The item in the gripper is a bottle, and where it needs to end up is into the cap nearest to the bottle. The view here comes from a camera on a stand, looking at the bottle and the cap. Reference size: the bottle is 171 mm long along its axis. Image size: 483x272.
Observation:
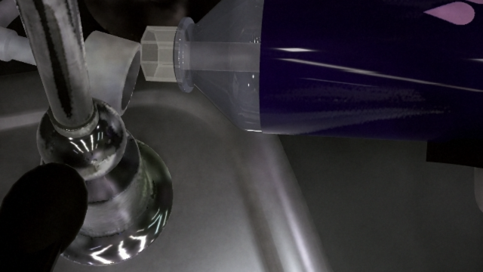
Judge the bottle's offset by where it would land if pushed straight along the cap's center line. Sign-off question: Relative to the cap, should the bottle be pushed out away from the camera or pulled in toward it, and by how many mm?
In toward the camera, 3.8 mm
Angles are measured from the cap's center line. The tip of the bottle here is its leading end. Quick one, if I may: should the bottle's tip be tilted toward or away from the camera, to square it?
Toward
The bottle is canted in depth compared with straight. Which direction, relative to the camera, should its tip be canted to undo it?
Toward the camera
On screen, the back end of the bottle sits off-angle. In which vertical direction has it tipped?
Up
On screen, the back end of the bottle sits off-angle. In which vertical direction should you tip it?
Down
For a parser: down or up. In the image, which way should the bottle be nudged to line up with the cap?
down
